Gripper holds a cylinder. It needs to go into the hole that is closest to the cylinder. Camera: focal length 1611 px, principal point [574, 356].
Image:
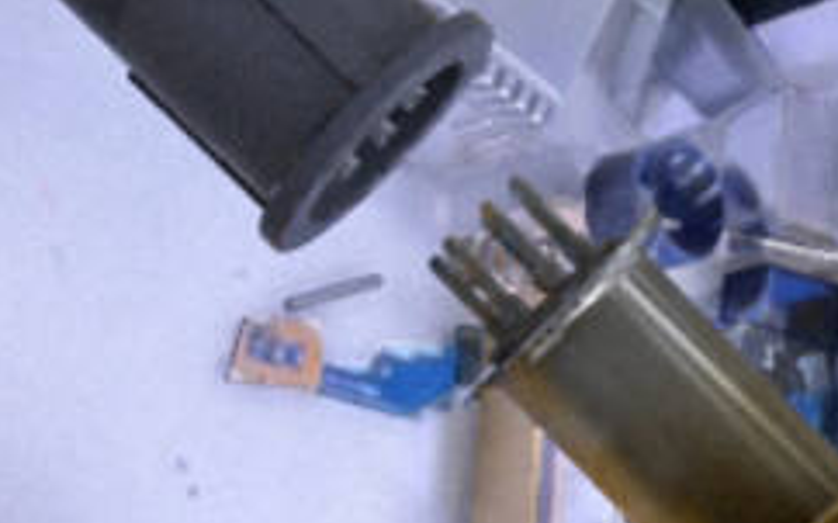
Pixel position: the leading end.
[473, 217]
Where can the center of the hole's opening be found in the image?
[388, 143]
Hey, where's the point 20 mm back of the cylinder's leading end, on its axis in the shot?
[606, 355]
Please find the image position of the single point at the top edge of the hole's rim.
[464, 63]
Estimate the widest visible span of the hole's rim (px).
220
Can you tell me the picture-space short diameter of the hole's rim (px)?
36
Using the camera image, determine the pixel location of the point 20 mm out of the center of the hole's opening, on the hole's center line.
[536, 287]
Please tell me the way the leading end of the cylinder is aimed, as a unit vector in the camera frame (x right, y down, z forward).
[-0.70, -0.72, -0.04]
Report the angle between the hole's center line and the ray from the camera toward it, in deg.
80.7
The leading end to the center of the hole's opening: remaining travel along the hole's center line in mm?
9.8 mm
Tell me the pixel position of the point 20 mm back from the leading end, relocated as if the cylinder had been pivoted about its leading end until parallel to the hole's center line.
[610, 351]
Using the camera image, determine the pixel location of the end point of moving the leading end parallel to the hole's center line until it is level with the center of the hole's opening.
[406, 151]
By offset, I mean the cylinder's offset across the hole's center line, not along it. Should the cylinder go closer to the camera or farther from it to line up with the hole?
Closer
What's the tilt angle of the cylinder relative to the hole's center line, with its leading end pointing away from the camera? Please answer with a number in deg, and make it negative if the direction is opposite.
-1.3
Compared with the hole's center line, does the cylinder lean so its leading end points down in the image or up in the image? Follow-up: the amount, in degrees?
1.6° up
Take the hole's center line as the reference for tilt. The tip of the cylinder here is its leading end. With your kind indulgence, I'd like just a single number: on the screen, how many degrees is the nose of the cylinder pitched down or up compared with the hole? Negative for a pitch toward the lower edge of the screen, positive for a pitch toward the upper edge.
+1.6°
